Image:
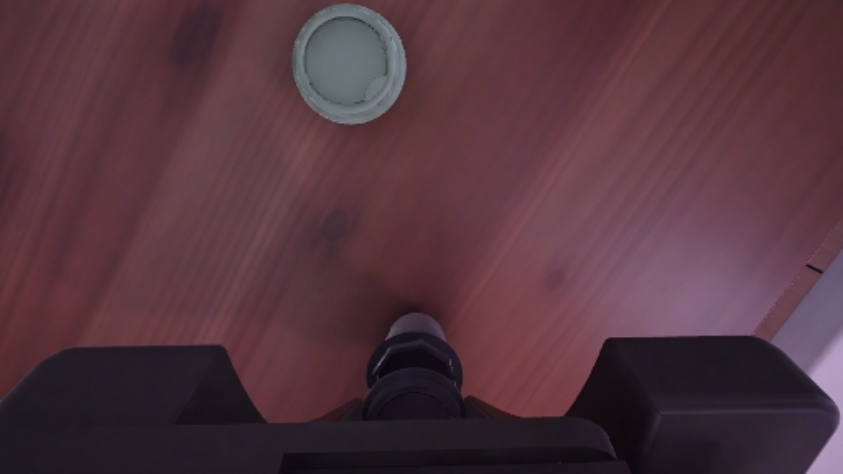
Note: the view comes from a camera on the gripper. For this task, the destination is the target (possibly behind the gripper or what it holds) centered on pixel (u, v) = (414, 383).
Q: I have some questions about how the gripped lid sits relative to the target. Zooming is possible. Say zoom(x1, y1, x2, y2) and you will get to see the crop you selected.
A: zoom(320, 304, 490, 474)
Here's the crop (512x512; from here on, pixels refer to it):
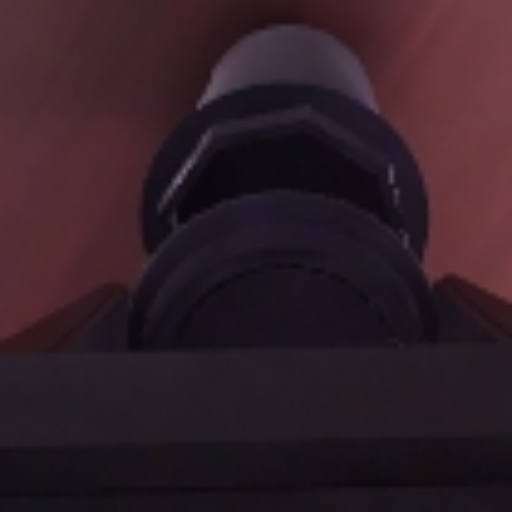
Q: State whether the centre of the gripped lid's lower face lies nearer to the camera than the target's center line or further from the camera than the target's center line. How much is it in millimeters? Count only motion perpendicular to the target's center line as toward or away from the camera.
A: Further, 7.1 mm
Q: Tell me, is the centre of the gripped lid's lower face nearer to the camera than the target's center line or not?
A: No
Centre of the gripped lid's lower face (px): (283, 337)
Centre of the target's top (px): (285, 237)
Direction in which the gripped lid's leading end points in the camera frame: [-0.03, -0.19, 0.98]
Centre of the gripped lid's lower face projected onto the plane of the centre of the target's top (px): (284, 291)
